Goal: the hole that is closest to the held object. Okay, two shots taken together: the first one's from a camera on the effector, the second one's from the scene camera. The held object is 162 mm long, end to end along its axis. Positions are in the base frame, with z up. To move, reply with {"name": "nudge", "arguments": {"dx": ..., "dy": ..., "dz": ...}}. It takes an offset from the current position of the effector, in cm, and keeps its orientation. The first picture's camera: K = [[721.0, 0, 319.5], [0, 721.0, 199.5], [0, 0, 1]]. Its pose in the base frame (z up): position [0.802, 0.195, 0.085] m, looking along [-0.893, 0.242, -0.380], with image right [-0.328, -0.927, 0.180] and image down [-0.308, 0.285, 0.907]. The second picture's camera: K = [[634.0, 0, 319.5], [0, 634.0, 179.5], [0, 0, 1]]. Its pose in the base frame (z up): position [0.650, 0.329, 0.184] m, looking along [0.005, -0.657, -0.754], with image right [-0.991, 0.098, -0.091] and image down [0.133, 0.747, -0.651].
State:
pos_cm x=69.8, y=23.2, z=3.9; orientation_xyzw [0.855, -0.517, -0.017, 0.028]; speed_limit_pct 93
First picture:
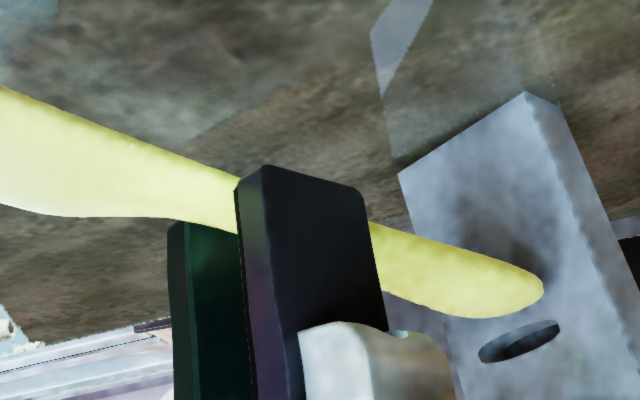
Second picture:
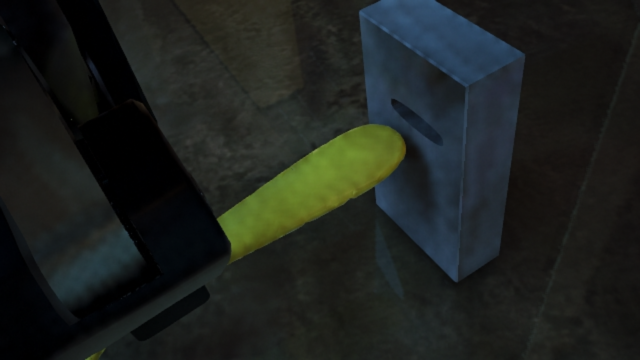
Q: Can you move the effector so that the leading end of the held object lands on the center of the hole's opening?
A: {"name": "nudge", "arguments": {"dx": -0.4, "dy": 0.4, "dz": 0.8}}
